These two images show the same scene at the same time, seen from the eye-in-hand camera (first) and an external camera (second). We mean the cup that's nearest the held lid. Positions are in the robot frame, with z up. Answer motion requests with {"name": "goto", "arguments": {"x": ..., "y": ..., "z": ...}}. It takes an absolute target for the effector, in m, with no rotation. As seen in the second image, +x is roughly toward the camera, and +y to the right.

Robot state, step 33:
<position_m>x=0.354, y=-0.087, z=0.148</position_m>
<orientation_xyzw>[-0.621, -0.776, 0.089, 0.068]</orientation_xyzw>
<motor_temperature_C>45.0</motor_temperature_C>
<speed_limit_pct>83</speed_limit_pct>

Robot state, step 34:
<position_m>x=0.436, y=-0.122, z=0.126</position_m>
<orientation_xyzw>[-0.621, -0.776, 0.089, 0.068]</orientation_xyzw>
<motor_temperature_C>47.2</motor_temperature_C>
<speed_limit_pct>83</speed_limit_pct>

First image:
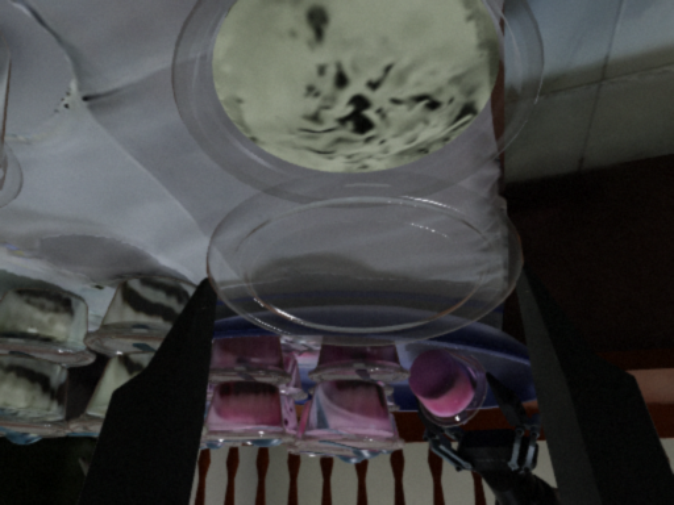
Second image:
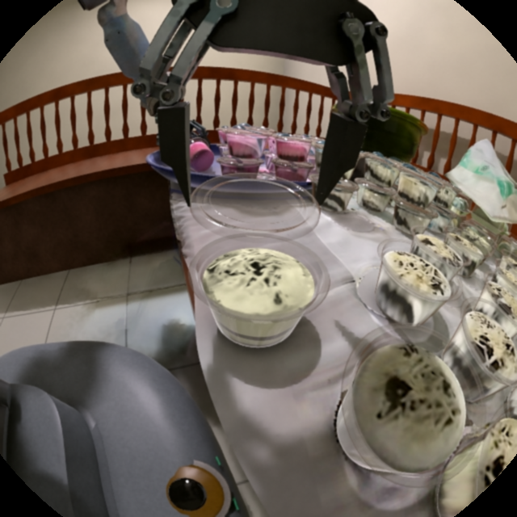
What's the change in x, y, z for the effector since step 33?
x=0.082, y=-0.035, z=-0.022
